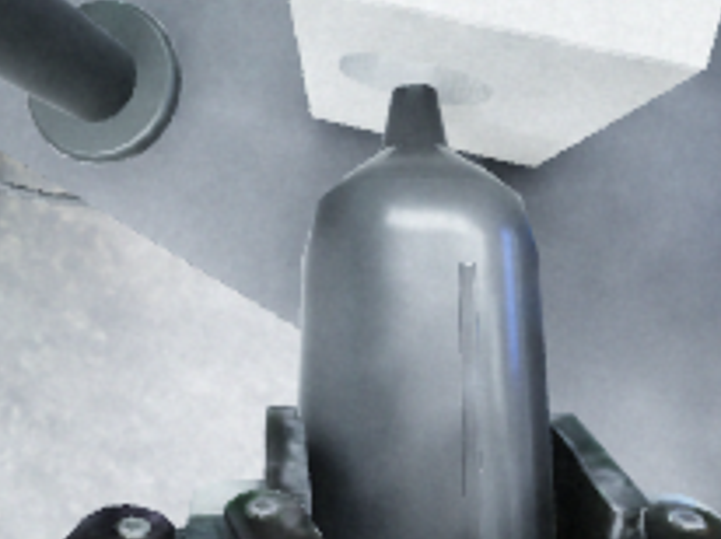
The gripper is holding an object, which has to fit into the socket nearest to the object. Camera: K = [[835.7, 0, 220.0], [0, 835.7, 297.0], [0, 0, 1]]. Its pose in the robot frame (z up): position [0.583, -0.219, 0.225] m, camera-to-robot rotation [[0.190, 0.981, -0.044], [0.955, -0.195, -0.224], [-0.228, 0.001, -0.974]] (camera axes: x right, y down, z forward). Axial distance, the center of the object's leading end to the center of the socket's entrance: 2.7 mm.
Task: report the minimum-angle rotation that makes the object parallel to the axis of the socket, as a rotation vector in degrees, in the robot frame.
[5, 11, -15]
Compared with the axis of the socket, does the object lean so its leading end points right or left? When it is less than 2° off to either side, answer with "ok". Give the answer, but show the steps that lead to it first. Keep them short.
Leading end at (413, 93)
50 mm back along its center line: (416, 327)
If it were straight, that would be at (352, 322)
The difference has a component of 60.3 px right
At about 4.93 px/mm, that's 60.3 / 4.93 = 12.2 mm
Its tail end leans asin(12.2 / 50) = 14° that way, so its leading end points left
Answer: Left
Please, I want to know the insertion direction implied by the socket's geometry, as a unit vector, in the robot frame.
[-0.90, 0.44, 0.00]
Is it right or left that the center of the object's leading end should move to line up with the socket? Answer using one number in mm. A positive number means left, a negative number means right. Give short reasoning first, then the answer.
Leading end at (413, 93), socket at (413, 80)
Gap along the axis ≈ 2.7 mm
Pushed straight in, it lands at (416, 81)
Its miss has a component of 3.3 px right
Scale that way ≈ 4.81 px/mm
Offset = 3.3 / 4.81 = 0.7 mm
Answer: 0.7
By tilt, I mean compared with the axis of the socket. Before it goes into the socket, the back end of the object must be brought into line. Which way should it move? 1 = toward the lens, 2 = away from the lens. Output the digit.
2
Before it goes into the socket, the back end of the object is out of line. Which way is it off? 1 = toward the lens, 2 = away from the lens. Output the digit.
1
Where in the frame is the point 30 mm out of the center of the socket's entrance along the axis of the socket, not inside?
(376, 219)
